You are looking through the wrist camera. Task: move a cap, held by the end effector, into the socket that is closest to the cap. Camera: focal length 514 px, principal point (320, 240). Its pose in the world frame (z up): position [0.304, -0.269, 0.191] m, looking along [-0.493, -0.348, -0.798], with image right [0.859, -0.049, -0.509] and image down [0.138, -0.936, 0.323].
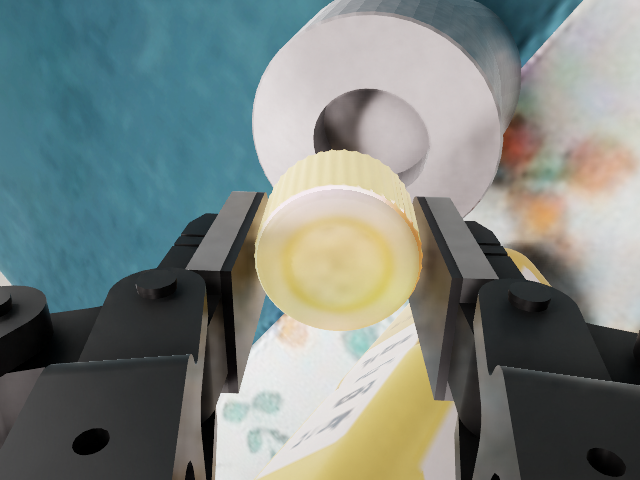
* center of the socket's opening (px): (369, 145)
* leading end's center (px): (339, 220)
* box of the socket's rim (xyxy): [313, 88, 429, 196]
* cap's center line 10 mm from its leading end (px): (338, 241)
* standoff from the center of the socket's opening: 38.1 mm
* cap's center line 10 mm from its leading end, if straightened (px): (328, 248)
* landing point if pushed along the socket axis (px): (371, 140)

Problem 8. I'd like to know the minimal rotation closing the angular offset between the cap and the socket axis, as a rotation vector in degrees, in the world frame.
[8, -12, -6]

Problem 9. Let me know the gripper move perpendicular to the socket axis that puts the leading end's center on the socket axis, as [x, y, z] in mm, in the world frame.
[-0.6, -1.5, -0.3]

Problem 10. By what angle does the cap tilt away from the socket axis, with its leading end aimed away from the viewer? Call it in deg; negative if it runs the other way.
13

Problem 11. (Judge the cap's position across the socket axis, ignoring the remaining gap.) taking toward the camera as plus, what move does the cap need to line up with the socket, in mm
-1.7 mm

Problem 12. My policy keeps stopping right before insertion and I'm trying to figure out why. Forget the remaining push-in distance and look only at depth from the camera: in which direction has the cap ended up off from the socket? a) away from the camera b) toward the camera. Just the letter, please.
b

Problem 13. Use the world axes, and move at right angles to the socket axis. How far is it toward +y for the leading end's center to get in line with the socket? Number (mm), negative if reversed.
-1.5

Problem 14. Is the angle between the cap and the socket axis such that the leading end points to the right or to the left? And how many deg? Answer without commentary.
8° left
